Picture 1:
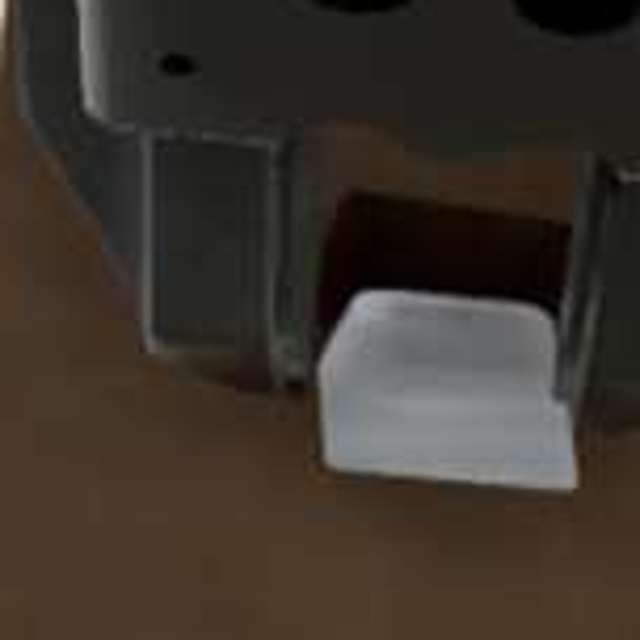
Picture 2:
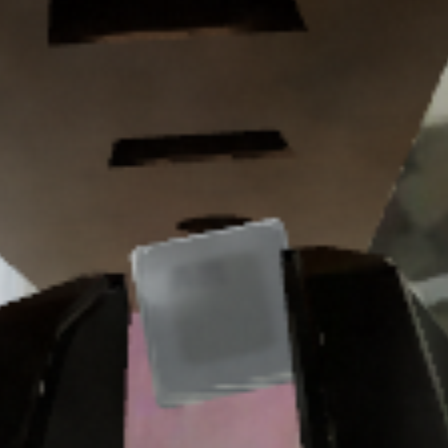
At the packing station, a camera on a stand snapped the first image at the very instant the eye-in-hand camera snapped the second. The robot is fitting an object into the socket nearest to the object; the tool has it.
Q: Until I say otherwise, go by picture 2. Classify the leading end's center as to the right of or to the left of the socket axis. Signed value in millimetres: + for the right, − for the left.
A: 0.1
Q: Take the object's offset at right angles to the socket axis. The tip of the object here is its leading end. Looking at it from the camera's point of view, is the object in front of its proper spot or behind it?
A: behind
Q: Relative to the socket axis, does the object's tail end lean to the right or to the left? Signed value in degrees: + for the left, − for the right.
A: -9
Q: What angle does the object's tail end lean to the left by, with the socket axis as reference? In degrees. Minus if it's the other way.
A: -9
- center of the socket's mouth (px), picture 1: [453, 278]
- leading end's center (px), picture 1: [444, 329]
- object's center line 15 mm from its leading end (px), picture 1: [458, 430]
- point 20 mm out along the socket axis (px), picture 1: [429, 383]
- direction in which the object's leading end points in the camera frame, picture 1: [-0.11, -0.45, 0.89]
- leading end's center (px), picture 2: [204, 228]
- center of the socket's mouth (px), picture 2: [199, 148]
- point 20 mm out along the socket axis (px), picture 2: [208, 347]
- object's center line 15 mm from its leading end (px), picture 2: [234, 380]
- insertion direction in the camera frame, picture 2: [-0.05, -0.91, 0.41]
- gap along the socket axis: 8.3 mm
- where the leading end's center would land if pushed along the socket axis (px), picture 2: [200, 150]
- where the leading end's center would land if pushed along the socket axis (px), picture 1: [454, 287]
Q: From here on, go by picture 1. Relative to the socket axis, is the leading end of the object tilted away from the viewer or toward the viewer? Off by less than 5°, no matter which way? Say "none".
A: none
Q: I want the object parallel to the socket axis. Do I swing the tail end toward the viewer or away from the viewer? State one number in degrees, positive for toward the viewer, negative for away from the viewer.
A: 3
